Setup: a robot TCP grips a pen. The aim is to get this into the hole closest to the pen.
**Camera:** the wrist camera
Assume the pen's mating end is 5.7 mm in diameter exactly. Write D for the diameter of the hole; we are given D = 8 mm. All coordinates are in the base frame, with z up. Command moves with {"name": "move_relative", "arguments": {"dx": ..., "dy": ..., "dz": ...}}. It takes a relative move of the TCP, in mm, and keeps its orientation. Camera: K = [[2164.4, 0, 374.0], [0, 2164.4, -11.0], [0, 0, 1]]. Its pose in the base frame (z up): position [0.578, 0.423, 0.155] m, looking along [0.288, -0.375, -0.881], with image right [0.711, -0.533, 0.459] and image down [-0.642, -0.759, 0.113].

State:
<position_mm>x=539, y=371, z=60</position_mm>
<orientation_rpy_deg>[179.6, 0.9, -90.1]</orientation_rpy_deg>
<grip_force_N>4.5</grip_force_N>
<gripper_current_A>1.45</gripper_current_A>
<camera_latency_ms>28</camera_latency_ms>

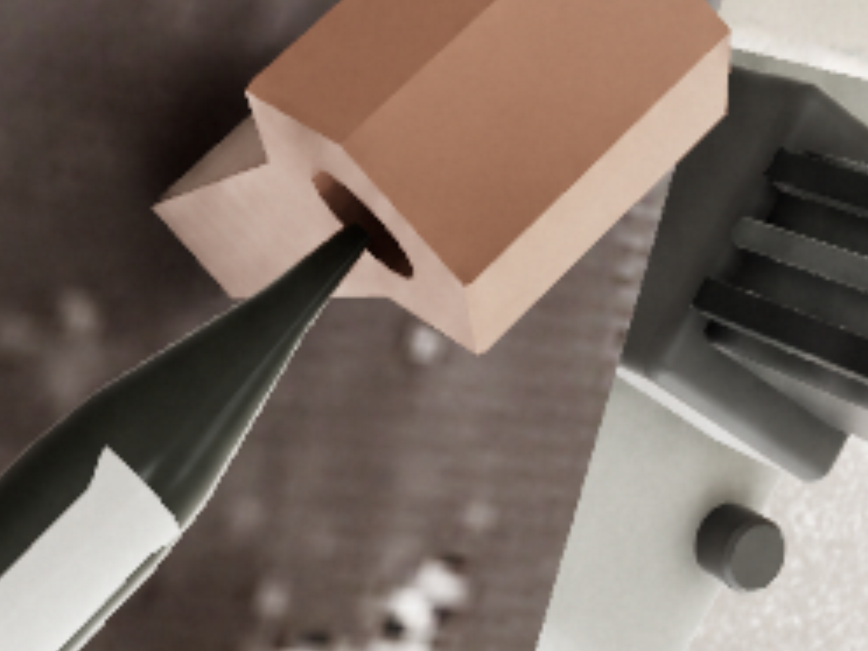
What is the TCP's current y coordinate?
371
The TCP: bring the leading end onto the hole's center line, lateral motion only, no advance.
{"name": "move_relative", "arguments": {"dx": 0, "dy": -1, "dz": -2}}
